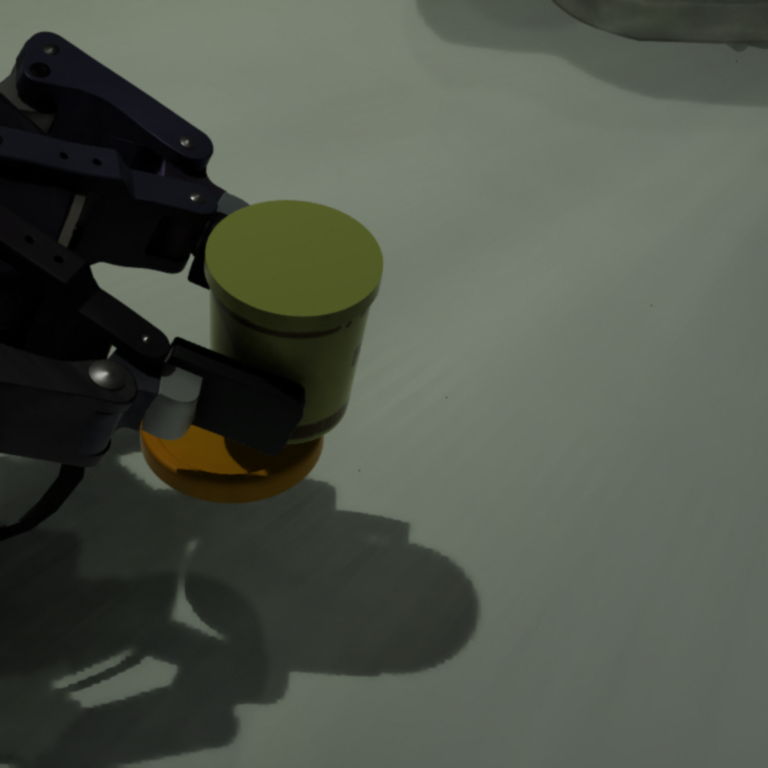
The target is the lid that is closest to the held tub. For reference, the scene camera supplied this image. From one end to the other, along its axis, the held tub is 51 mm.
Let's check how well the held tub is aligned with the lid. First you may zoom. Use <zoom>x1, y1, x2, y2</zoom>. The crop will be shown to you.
<zoom>110, 170, 500, 560</zoom>
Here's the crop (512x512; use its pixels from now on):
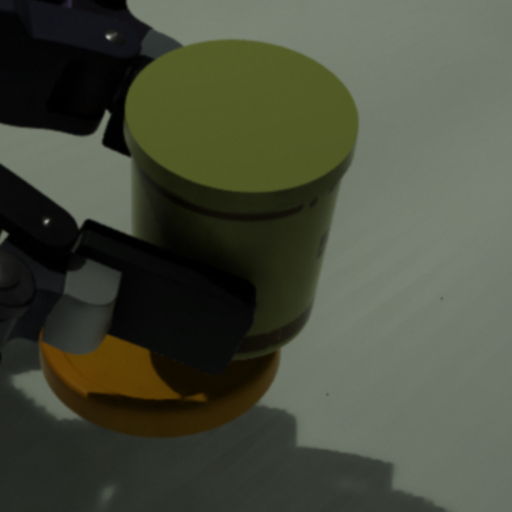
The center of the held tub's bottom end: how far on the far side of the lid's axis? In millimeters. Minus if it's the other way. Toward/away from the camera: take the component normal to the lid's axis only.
0.3
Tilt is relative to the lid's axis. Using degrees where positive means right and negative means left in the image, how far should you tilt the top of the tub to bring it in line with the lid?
-4°
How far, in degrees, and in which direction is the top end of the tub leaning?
4° to the right
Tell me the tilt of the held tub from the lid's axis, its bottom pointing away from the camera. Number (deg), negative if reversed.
-1
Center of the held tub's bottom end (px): (222, 300)
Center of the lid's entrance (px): (160, 325)
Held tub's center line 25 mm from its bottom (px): (231, 210)
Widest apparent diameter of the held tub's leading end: 181 px
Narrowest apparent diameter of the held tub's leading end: 123 px
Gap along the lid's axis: 6.9 mm
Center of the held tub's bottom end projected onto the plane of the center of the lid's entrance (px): (222, 324)
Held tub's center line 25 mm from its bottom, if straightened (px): (222, 211)
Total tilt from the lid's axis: 4 deg
